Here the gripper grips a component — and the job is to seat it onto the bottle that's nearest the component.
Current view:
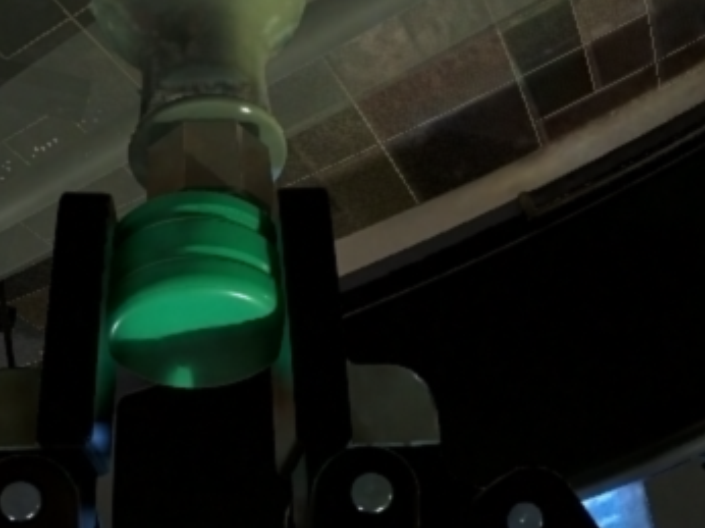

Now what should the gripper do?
Tilt the component's back end 5° further from the camera, pivoting on its leading end. Shift the component 2 mm to the right. Then push it straight on.
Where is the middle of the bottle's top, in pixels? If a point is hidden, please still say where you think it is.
[210, 228]
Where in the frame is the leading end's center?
[194, 251]
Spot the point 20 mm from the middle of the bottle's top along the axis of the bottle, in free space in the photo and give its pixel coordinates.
[215, 344]
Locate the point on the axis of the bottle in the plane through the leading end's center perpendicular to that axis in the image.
[211, 249]
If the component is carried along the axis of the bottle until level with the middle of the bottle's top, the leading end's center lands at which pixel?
[194, 230]
